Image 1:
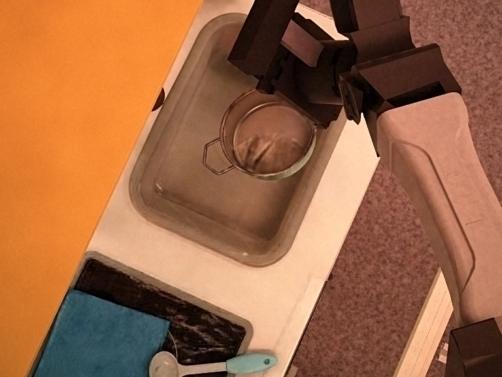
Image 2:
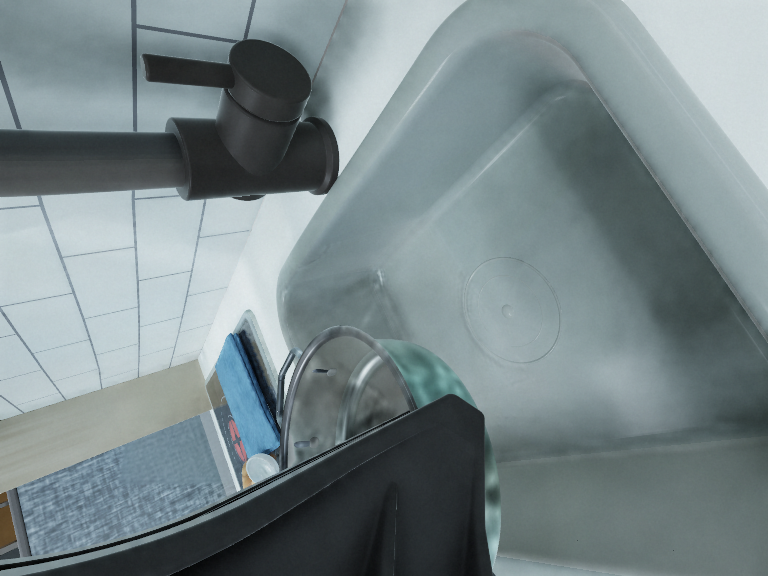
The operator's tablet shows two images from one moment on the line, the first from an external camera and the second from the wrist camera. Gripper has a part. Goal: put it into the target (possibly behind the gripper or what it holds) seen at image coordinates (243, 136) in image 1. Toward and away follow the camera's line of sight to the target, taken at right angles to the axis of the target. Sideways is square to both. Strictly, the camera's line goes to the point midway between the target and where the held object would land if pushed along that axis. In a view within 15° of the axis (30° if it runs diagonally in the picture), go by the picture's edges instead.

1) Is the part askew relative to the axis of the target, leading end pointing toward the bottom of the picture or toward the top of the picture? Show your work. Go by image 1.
Leading end at x=273, y=140
30 mm back along its center line: x=267, y=129
If it were straight, that would be at x=274, y=135
The difference has a component of 6.2 px toward the top of the picture
At about 0.99 px/mm, that's 6.2 / 0.99 = 6.3 mm
Its back end leans asin(6.3 / 30) = 12° that way, so its leading end points toward the bottom of the picture
Final answer: Down
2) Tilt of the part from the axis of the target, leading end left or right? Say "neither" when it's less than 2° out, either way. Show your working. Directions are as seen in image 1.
Leading end at x=273, y=140
30 mm back along its center line: x=267, y=129
If it were straight, that would be at x=274, y=135
The difference has a component of 7.7 px left
At about 1.0 px/mm, that's 7.7 / 1.0 = 7.7 mm
Its back end leans asin(7.7 / 30) = 15° that way, so its leading end points right
Final answer: Right
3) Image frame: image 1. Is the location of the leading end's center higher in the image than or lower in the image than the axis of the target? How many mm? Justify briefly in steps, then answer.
Leading end at x=273, y=140, target at x=243, y=136
Gap along the axis ≈ 23.5 mm
Pushed straight in, it lands at x=273, y=144
Its miss has a component of 8.1 px toward the bottom of the picture
Scale that way ≈ 0.94 px/mm
Offset = 8.1 / 0.94 = 8.6 mm
Final answer: Lower, 8.6 mm
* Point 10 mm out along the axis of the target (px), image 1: x=243, y=134
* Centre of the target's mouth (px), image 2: x=409, y=366
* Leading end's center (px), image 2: x=407, y=464
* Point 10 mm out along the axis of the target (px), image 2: x=392, y=374
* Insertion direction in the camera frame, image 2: [0.77, -0.22, 0.60]
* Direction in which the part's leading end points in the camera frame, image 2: [0.82, 0.11, 0.57]
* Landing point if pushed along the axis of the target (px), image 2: x=450, y=435
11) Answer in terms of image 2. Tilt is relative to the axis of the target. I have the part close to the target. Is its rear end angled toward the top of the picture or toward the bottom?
Top
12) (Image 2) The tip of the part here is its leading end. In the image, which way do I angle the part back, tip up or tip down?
Tip up
